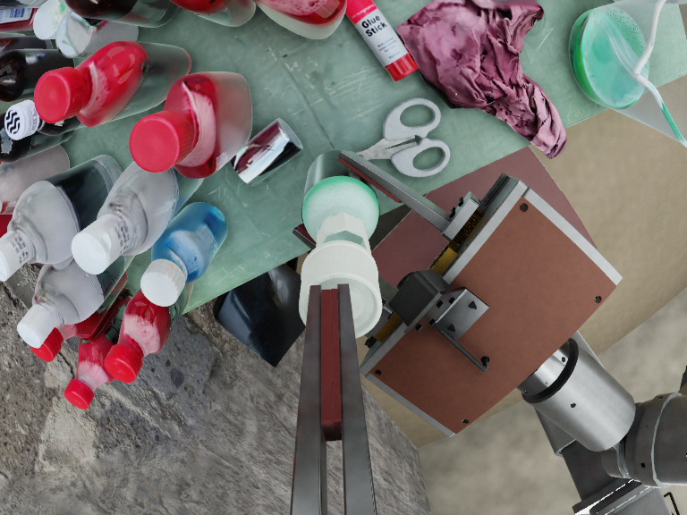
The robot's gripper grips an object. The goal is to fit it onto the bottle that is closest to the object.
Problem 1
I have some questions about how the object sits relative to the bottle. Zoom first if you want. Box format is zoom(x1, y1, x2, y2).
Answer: zoom(270, 190, 420, 340)
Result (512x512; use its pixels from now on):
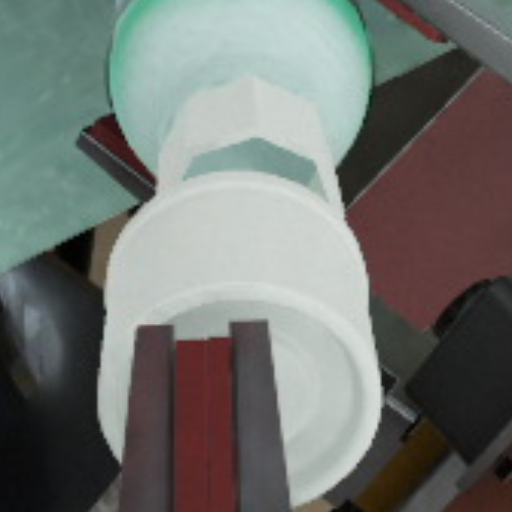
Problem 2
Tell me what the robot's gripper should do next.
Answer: Tilt the object's tail end 4.2° further from the camera, pivoting on its leading end. Move the object 2.5 mm to the right and 2.0 mm further from the camera. Then slide it straight on.
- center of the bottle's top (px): [251, 212]
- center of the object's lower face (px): [236, 284]
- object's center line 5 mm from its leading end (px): [236, 305]
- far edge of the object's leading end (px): [244, 391]
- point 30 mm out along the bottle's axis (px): [261, 342]
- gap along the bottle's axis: 20.7 mm
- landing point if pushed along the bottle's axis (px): [231, 200]
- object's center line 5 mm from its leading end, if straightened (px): [237, 308]
